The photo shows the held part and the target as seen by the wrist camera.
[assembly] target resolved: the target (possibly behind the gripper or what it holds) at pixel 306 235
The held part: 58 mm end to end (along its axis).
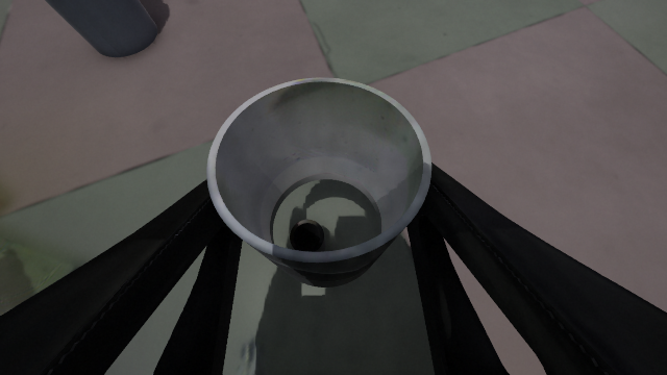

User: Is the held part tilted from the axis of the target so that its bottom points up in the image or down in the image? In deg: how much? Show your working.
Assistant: Bottom at [326, 225]
50 mm back along its center line: [321, 166]
If it were straight, that would be at [322, 184]
The difference has a component of 17.9 px up in the image
At about 3.33 px/mm, that's 17.9 / 3.33 = 5.4 mm
Its tail end leans asin(5.4 / 50) = 6° that way, so its bottom points down in the image
So: 6° down
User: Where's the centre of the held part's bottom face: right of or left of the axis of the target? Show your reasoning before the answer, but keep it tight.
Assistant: Bottom at [326, 225], target at [306, 235]
Gap along the axis ≈ 13.6 mm
Pushed straight on, it lands at [326, 230]
Its miss has a component of 19.9 px right
Scale that way ≈ 1.9 px/mm
Offset = 19.9 / 1.9 = 10.5 mm
So: right
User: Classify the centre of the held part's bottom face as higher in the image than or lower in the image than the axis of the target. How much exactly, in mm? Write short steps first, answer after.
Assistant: Bottom at [326, 225], target at [306, 235]
Gap along the axis ≈ 13.6 mm
Pushed straight on, it lands at [326, 230]
Its miss has a component of 5.0 px up in the image
Scale that way ≈ 1.91 px/mm
Offset = 5.0 / 1.91 = 2.6 mm
So: 2.6 mm higher
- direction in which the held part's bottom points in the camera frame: [0.00, 0.47, 0.88]
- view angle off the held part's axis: 19°
